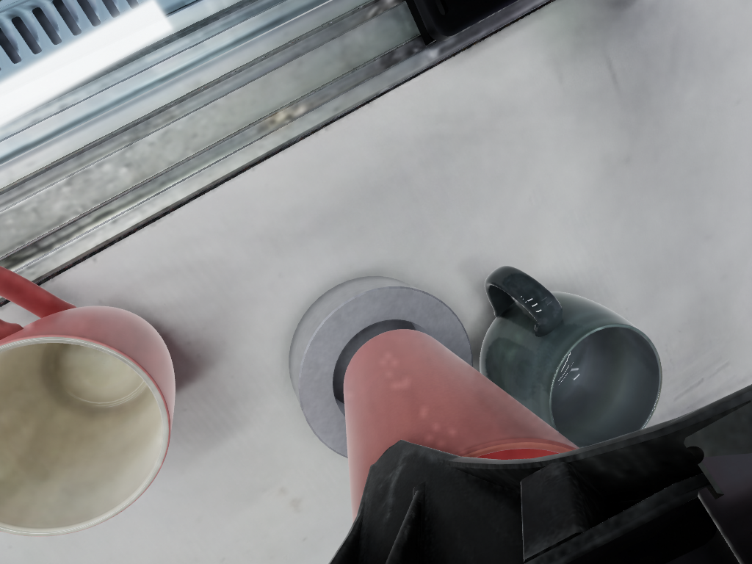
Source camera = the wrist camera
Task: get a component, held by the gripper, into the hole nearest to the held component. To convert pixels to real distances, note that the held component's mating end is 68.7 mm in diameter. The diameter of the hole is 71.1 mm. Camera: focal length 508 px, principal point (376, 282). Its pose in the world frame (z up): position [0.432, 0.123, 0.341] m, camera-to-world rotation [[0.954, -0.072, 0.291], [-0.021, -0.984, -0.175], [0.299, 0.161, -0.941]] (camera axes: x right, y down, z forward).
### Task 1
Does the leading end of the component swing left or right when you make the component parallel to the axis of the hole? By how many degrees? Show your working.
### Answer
Leading end at (398, 380)
50 mm back along its center line: (424, 428)
If it were straight, that would be at (435, 417)
The difference has a component of 10.4 px left
At about 2.05 px/mm, that's 10.4 / 2.05 = 5.1 mm
Its back end leans asin(5.1 / 50) = 6° that way, so its leading end points right
=> 6 degrees left
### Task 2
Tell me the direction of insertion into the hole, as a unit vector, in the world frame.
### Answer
[0.00, 0.00, -1.00]
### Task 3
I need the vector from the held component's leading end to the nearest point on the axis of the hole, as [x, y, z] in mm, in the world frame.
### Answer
[4.4, -8.0, 0.0]
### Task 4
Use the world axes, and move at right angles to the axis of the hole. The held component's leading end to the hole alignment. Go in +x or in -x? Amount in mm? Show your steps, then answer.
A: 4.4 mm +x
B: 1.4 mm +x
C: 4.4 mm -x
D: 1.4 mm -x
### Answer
Move right ≈ 4.6 mm, along [1.00, -0.02, 0.00]
Move down in the image ≈ 7.9 mm, along [-0.02, -1.00, 0.00]
x: 4.6 × 1.0 + 7.9 × -0.02 = 4.4 mm
=> A
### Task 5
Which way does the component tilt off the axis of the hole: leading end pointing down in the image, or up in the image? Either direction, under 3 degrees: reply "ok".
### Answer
Up
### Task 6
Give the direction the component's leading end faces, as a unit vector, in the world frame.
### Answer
[0.10, 0.10, -0.99]
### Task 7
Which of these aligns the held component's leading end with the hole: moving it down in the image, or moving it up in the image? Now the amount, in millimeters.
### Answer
7.9 mm down
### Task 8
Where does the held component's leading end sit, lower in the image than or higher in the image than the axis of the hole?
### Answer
Higher
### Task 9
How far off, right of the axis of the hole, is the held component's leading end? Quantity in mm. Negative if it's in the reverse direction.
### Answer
-4.6
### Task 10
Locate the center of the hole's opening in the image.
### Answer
(390, 377)
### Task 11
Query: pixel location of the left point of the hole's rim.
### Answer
(332, 383)
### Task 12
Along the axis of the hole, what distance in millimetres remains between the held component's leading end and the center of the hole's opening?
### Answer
25.5 mm
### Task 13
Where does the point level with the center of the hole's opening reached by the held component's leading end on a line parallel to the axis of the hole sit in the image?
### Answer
(383, 365)
